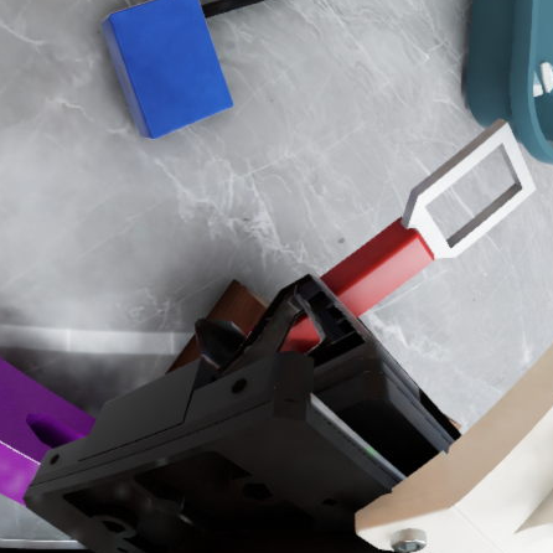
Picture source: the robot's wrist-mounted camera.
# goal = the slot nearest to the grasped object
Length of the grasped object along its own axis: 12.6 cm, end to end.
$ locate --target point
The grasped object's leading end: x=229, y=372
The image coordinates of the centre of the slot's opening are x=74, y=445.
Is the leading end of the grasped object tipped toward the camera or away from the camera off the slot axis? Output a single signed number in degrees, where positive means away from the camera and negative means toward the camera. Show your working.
Leading end at x=229, y=372
50 mm back along its center line: x=346, y=292
If it were straight, that would be at x=343, y=294
The difference has a component of 4.6 px away from the camera
At about 0.71 px/mm, that's 4.6 / 0.71 = 6.5 mm
Its back end leans asin(6.5 / 50) = 7° that way, so its leading end points toward the camera
So: -7

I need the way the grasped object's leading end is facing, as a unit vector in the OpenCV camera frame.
[-0.79, 0.61, 0.05]

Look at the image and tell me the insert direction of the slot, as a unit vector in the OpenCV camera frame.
[-0.76, 0.63, 0.17]

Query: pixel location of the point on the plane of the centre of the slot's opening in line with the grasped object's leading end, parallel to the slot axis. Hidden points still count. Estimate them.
x=82, y=458
